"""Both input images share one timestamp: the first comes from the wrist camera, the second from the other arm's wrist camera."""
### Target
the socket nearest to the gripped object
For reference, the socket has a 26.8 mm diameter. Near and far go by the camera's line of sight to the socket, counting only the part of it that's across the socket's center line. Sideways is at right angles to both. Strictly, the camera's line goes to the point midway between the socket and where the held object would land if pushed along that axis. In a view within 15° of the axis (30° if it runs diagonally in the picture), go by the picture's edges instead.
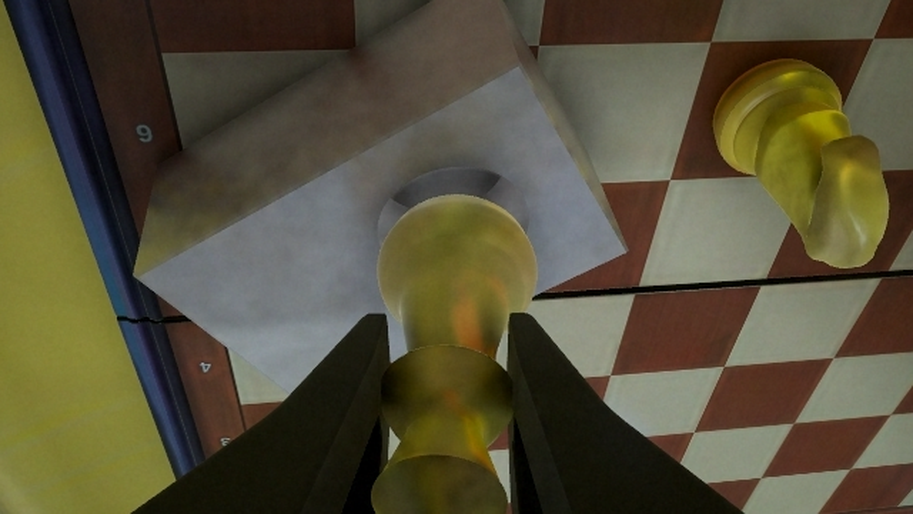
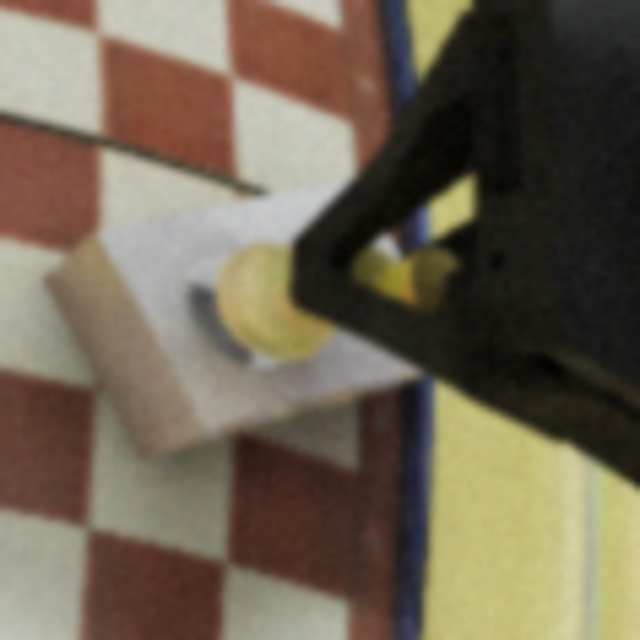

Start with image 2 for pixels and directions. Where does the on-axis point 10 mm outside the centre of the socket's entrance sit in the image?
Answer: (267, 297)
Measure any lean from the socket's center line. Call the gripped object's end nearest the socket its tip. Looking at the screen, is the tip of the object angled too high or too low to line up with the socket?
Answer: Too high
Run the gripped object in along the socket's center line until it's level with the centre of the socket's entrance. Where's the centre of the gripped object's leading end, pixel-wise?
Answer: (245, 312)
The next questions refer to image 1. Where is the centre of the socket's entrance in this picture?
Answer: (453, 228)
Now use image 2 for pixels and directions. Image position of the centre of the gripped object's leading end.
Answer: (262, 302)
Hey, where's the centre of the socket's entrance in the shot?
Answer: (244, 310)
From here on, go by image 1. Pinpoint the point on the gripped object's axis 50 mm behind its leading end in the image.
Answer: (439, 497)
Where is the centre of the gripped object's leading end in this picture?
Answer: (458, 256)
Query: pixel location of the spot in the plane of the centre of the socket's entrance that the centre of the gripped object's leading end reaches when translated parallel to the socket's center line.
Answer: (452, 226)
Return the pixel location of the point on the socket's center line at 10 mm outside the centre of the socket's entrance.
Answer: (461, 267)
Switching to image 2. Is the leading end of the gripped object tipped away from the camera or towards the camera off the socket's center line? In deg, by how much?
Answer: Towards, 1 deg
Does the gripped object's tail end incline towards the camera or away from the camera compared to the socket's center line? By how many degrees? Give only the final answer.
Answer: Away, 1 deg
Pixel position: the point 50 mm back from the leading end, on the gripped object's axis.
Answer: (439, 288)
